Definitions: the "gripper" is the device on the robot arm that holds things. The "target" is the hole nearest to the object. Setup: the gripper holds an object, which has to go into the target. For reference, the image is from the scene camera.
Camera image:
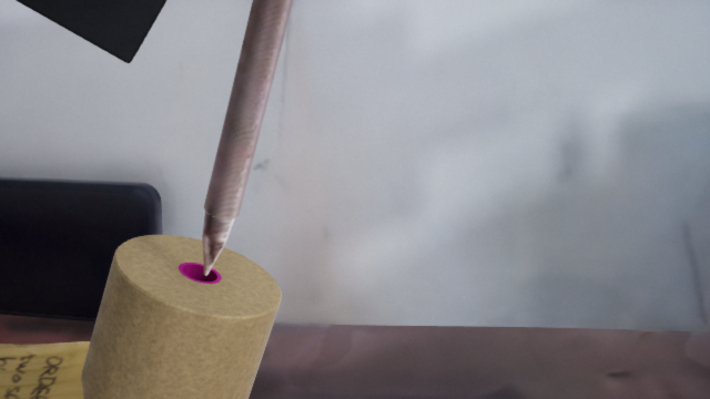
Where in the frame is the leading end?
(205, 274)

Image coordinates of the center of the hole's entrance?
(200, 272)

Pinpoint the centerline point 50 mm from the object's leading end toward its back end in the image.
(246, 111)

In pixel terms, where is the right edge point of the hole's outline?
(217, 278)

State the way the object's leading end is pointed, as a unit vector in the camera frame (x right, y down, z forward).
[-0.27, 0.88, 0.40]

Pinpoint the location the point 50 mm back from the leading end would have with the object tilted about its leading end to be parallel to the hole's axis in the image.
(256, 108)

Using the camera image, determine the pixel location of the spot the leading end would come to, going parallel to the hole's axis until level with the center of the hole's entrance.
(202, 285)

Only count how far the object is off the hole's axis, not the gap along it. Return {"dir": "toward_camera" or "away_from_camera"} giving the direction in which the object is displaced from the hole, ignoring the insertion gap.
{"dir": "toward_camera"}

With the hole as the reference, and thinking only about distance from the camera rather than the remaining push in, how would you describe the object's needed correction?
Further from the camera

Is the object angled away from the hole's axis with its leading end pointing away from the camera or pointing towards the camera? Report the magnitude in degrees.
Away, 6°

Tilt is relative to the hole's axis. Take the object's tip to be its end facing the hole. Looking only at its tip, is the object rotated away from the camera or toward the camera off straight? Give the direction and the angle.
Away from the camera, 6°

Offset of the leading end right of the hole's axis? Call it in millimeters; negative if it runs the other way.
1.7

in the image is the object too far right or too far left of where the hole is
too far right

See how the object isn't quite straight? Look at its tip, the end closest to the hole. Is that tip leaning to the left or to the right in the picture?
Right
